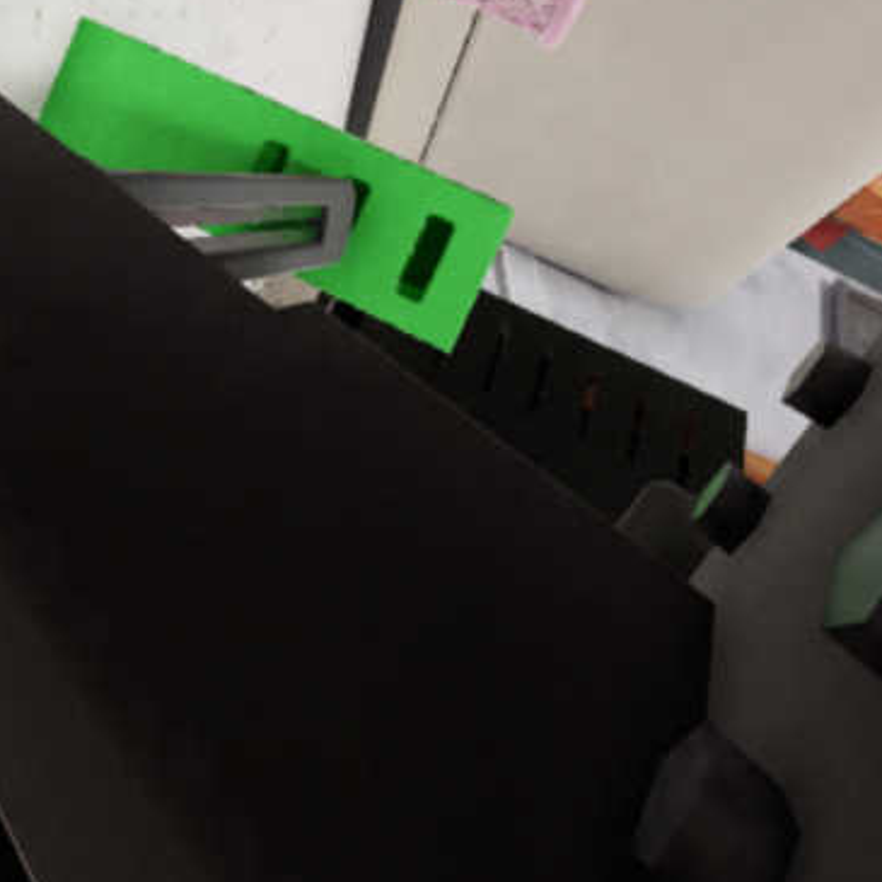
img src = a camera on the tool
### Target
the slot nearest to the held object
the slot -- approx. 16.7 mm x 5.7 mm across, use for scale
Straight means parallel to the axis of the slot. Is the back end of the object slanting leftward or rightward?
It slants leftward.
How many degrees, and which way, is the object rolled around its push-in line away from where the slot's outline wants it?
14° counterclockwise.
